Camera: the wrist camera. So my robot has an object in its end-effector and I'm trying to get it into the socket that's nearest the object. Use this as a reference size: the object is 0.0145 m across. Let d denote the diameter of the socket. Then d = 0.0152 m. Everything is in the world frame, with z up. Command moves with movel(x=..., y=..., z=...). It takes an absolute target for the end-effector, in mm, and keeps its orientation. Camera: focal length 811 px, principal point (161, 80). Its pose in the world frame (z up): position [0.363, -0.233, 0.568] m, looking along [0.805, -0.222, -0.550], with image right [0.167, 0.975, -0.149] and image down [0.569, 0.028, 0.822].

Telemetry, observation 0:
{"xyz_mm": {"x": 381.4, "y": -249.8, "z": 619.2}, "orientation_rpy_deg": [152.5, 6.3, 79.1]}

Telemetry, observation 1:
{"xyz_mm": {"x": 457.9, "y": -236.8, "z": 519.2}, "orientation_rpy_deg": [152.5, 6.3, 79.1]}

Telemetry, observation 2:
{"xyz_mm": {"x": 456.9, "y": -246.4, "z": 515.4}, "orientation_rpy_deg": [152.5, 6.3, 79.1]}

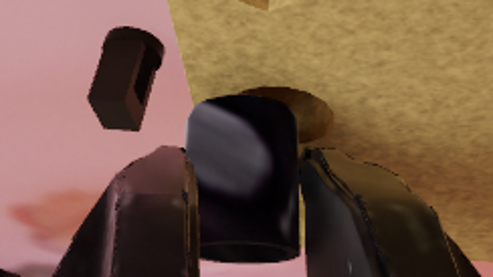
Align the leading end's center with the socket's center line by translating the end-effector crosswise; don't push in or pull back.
movel(x=462.3, y=-241.9, z=515.4)
